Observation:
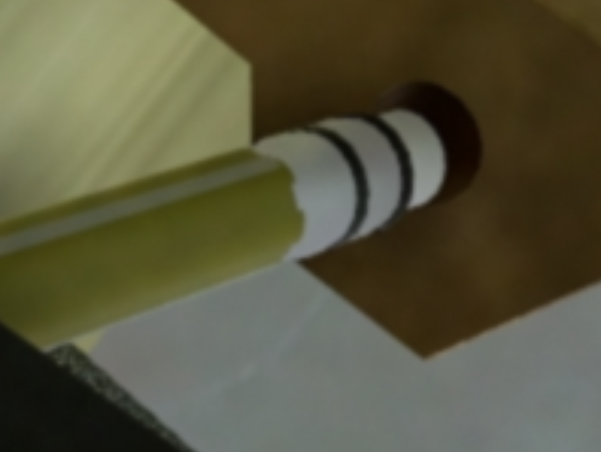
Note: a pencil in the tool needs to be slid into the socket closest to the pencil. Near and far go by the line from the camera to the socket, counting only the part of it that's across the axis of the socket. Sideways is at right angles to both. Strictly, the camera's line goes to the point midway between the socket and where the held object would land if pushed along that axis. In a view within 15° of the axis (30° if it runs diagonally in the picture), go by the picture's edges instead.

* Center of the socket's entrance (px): (423, 142)
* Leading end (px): (409, 156)
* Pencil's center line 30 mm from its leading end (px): (121, 252)
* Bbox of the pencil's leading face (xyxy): [371, 109, 449, 203]
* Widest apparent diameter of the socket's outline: 128 px
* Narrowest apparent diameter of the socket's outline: 111 px
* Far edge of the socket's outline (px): (375, 172)
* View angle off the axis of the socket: 26.6°
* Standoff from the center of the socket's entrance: 0.7 mm
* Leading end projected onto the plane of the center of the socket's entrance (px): (413, 153)

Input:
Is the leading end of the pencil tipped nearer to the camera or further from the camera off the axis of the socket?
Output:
Nearer

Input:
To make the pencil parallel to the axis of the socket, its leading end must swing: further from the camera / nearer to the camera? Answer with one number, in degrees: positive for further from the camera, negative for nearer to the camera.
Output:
+9.0

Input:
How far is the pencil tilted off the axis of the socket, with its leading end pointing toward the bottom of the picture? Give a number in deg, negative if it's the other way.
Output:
+7.8

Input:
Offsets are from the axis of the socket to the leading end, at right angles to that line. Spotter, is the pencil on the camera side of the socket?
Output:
No

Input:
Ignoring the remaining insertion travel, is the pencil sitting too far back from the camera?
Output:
Yes.

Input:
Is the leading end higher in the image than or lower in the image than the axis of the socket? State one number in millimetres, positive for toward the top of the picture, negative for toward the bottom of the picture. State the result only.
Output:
-0.3
